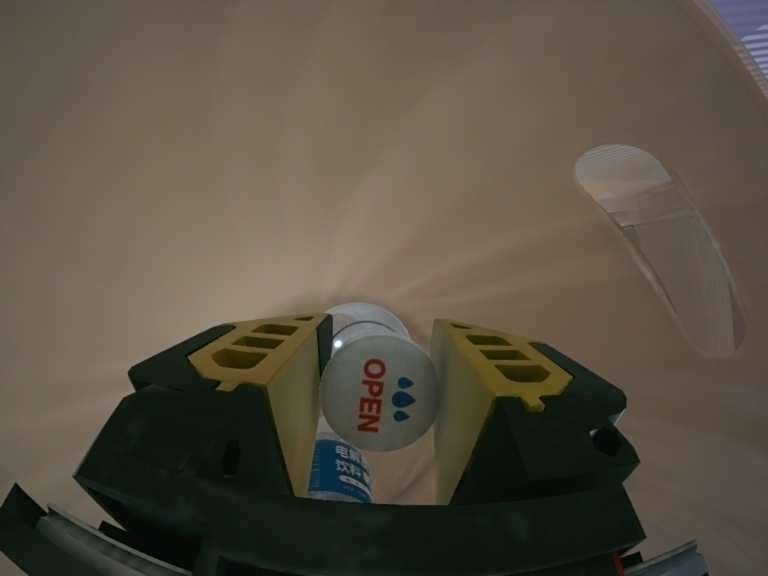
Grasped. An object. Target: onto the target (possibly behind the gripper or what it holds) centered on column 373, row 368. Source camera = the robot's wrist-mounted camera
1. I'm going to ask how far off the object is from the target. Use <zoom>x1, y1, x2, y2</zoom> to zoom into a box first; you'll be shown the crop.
<zoom>290, 310, 460, 480</zoom>
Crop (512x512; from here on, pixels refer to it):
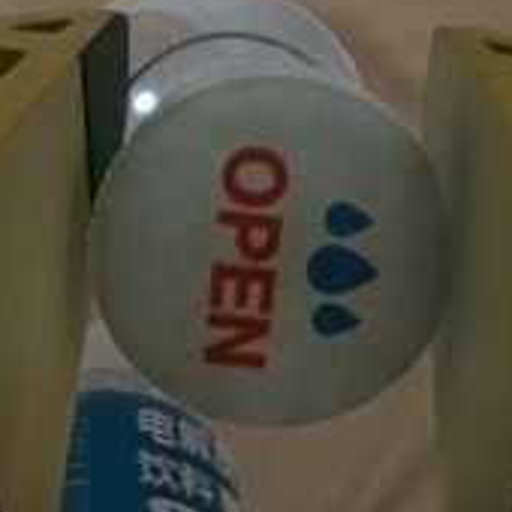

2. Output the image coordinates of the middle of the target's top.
[251, 177]

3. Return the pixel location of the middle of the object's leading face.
[271, 227]

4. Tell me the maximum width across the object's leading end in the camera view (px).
333

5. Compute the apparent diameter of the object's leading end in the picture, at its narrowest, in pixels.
318

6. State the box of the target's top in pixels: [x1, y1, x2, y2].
[127, 55, 368, 296]

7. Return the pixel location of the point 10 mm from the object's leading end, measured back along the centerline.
[272, 251]

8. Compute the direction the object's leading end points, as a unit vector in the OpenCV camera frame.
[-0.03, 0.04, 1.00]

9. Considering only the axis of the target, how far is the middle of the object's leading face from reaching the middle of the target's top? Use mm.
Unclear from nearly end-on: about 5 to 18 mm. A side view would help.

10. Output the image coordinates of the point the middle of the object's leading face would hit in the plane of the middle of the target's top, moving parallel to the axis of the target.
[247, 207]

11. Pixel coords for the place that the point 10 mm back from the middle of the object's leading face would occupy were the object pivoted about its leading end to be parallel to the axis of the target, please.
[292, 244]

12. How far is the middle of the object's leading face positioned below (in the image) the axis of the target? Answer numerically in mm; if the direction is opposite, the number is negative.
3.5

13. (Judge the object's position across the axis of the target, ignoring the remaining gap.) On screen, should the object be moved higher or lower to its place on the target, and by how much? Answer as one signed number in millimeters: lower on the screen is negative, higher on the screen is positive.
+3.5 mm

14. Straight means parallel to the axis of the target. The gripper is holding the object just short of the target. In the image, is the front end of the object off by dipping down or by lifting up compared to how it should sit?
up

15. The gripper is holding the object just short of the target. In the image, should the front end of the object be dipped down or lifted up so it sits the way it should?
down

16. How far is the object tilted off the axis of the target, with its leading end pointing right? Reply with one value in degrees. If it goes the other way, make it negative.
10.7

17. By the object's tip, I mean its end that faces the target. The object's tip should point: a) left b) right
a
